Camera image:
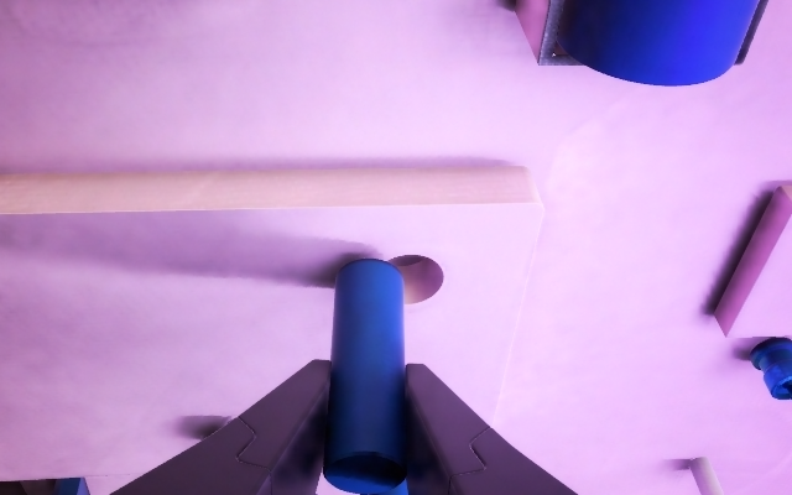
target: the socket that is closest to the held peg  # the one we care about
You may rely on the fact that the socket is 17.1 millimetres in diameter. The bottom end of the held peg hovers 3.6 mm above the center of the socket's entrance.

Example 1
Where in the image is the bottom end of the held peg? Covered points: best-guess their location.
(369, 280)

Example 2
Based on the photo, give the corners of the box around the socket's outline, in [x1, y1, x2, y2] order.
[372, 255, 443, 304]

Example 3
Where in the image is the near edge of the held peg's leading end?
(366, 256)

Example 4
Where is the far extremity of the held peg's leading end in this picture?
(372, 302)

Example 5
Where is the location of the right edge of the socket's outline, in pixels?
(443, 276)

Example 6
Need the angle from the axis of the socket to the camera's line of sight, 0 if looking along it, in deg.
46 deg

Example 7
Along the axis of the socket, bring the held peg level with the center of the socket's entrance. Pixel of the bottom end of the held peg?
(368, 269)

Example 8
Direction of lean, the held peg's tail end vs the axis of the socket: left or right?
Left

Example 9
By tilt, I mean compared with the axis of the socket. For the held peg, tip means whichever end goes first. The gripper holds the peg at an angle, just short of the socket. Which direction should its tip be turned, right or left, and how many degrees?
Left, 5 degrees

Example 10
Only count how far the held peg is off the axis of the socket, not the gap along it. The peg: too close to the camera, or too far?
Too close

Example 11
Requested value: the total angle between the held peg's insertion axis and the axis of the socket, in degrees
5 deg
